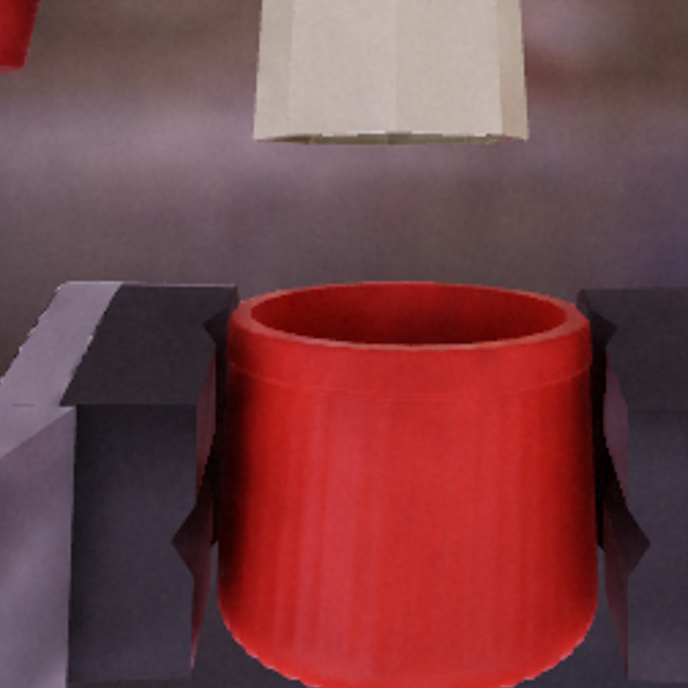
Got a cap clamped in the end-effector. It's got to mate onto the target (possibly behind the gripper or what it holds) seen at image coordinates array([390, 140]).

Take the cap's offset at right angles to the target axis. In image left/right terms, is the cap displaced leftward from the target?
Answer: No
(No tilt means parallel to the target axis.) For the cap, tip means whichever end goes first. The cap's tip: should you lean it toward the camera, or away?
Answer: away
